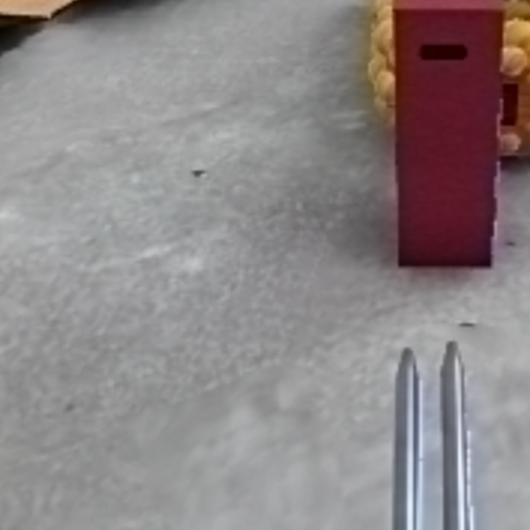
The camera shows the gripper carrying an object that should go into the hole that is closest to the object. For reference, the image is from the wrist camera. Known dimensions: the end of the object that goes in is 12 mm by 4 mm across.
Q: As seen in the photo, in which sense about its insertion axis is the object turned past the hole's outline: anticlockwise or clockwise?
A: anticlockwise
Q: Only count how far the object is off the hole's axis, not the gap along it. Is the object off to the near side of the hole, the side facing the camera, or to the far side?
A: far
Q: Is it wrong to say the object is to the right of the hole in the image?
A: Yes
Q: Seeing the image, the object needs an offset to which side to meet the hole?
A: The right
